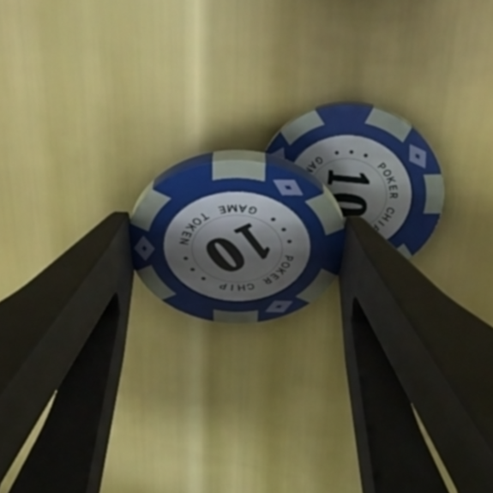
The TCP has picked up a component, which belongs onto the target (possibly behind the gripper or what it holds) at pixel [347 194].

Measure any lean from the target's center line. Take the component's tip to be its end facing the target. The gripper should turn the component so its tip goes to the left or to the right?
So the tip goes to the right.

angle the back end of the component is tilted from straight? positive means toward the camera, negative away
-12°

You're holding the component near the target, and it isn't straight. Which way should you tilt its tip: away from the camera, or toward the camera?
away

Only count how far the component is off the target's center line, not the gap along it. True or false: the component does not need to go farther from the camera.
True

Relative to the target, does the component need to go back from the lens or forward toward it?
Forward toward the lens, 5.4 mm.

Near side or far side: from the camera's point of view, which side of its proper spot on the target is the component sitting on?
Far side

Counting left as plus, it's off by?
18.8 mm
